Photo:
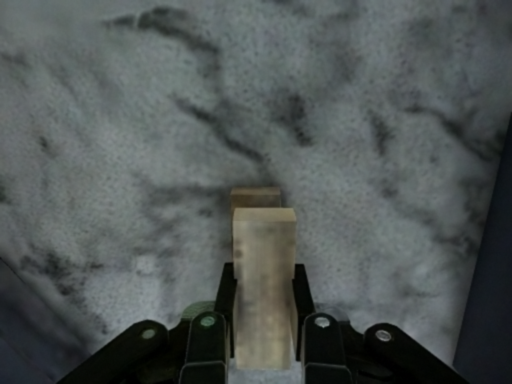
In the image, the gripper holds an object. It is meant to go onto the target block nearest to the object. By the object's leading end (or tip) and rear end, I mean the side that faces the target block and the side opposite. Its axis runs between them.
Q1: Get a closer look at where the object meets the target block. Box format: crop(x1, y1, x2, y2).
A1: crop(130, 134, 380, 384)
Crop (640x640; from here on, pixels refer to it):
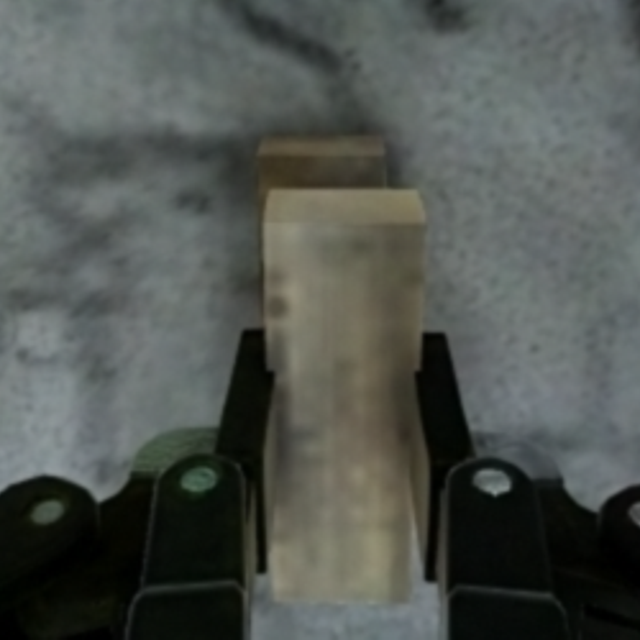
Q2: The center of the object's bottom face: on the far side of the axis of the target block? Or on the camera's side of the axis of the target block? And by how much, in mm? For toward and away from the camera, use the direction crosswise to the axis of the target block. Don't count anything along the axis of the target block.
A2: 0.6 mm to the camera's side
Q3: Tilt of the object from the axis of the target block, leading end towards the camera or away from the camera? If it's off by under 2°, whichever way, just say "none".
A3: towards
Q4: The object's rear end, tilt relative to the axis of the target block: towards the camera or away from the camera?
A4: away
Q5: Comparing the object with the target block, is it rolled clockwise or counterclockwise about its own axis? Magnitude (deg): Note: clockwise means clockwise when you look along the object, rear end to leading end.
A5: 1° clockwise
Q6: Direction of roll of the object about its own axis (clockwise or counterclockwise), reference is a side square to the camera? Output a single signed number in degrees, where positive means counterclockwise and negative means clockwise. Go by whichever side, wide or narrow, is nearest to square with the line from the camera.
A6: -1
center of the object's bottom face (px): (341, 379)
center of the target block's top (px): (323, 331)
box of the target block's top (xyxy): [253, 152, 387, 489]
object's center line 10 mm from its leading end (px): (342, 412)
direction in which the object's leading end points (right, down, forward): [0.01, -0.32, 0.95]
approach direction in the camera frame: [0.01, -0.27, 0.96]
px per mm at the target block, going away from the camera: 4.4
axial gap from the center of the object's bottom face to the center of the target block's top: 19.6 mm
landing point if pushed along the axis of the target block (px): (341, 328)
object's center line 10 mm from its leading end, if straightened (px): (342, 410)
